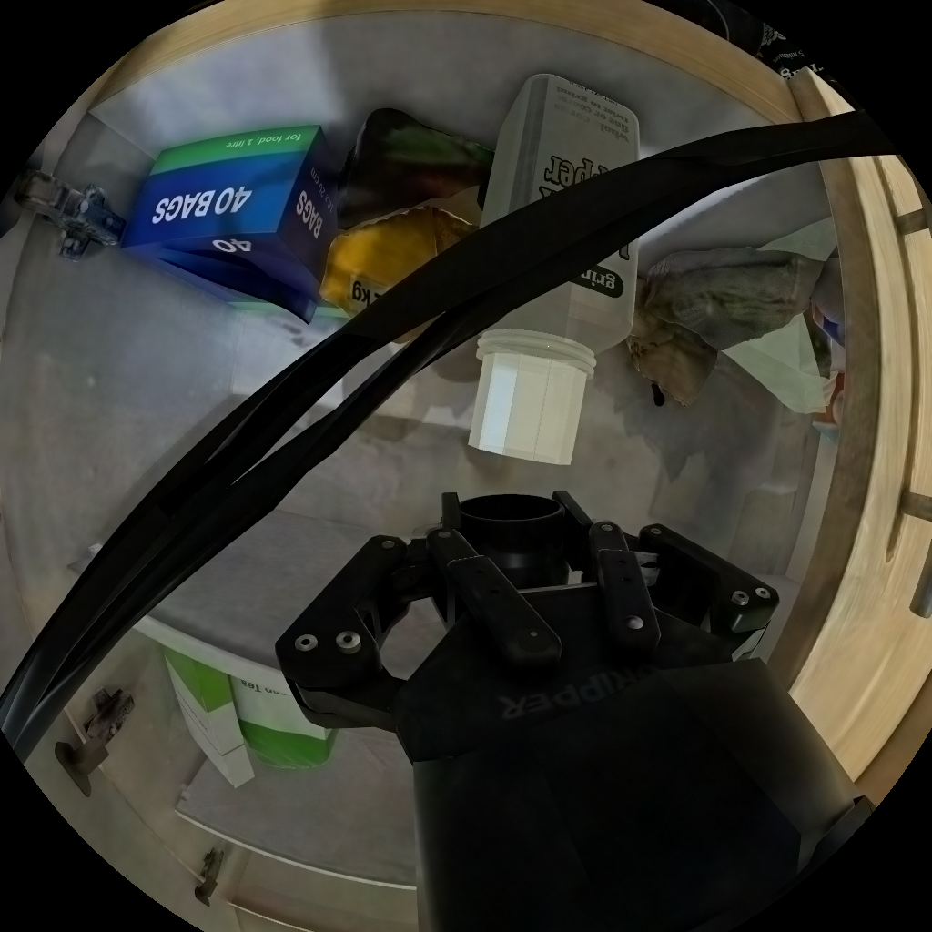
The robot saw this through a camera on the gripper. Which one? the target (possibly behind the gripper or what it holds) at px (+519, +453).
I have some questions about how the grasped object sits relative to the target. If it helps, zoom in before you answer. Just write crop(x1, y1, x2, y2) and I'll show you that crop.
crop(450, 400, 690, 640)
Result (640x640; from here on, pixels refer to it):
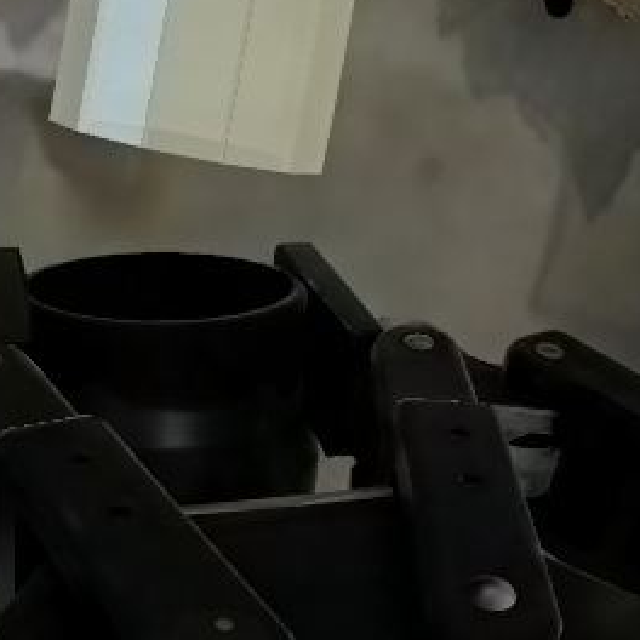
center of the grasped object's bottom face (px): [159, 282]
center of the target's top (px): [185, 143]
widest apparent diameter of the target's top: 272 px
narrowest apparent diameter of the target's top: 23 px
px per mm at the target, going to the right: 6.7
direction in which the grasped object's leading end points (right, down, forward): [-0.03, -0.99, -0.15]
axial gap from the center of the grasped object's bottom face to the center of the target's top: 23.0 mm
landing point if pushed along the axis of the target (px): [188, 140]

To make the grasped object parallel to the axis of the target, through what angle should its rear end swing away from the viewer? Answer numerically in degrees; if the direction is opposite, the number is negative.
-2

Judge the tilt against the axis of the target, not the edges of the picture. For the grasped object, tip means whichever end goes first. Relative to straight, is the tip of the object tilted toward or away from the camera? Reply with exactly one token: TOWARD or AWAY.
TOWARD

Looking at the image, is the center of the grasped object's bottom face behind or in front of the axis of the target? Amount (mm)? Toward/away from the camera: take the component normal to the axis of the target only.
Hard to tell from this view: somewhere between 1.0 mm behind and 19.0 mm behind. I'd look again from closer, or from another side.

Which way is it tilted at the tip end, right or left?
left

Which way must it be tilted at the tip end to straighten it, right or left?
right
